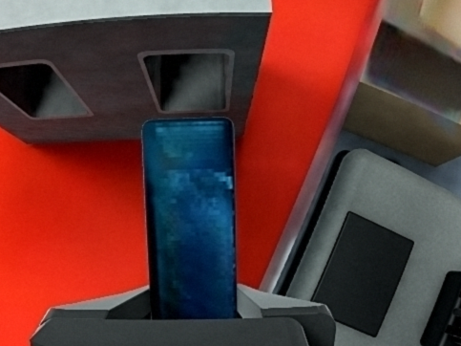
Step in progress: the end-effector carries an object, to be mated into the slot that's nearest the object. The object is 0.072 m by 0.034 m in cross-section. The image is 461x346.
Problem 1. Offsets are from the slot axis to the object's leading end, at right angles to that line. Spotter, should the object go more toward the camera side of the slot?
No
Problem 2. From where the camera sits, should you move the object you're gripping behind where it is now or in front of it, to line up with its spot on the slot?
Behind
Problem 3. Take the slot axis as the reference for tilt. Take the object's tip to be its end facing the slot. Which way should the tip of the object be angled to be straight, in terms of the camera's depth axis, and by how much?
Away from the camera, 15°
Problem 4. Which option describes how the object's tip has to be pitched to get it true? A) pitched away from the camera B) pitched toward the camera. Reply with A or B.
A
